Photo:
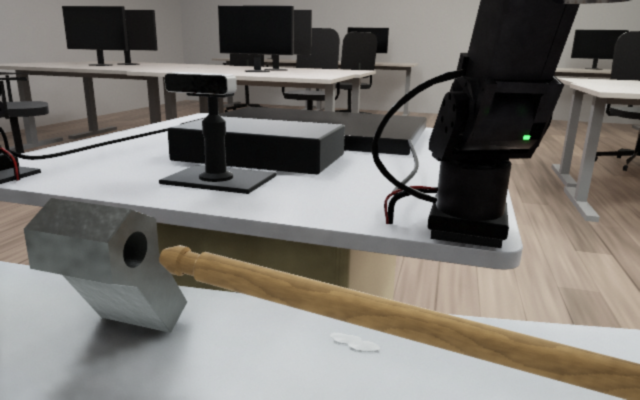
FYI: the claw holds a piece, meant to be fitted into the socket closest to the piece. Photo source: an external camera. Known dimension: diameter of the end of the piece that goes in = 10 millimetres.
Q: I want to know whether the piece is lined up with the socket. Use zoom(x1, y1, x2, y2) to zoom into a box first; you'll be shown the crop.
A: zoom(90, 180, 260, 350)
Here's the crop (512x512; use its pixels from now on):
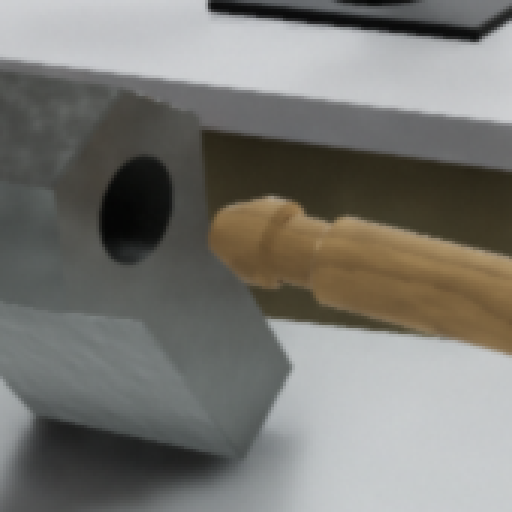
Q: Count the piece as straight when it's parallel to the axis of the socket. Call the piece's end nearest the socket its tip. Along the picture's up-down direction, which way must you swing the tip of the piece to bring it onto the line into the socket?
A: Downward
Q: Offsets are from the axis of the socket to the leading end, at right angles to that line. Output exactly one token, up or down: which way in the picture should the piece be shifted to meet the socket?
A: up
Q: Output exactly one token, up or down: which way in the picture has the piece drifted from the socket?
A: down
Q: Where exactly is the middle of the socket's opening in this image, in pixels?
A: [137, 209]
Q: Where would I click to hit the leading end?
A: [223, 229]
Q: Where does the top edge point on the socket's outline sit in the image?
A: [149, 155]
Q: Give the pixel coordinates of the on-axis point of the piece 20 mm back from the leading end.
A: [379, 271]
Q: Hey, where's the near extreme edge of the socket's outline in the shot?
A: [102, 203]
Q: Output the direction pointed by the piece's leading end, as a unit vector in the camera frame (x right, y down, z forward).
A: [-0.95, -0.20, 0.25]
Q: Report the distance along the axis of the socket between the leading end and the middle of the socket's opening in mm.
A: 11.0 mm
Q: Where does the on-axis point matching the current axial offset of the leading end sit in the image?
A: [219, 223]
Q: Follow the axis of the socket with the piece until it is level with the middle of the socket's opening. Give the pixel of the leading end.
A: [141, 216]
